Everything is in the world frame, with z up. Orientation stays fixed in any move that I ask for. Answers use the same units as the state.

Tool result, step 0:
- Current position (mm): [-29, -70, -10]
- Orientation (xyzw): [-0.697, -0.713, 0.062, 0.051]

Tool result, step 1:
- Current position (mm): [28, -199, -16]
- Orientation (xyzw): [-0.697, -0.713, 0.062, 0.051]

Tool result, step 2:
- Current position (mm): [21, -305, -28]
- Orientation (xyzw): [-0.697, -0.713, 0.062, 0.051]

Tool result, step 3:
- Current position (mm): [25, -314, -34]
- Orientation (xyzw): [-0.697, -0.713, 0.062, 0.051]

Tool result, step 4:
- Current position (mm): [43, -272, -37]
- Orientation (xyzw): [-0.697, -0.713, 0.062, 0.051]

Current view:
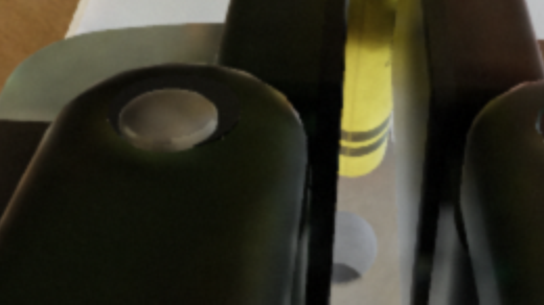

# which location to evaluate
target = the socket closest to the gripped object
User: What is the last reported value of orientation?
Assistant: [-0.697, -0.713, 0.062, 0.051]
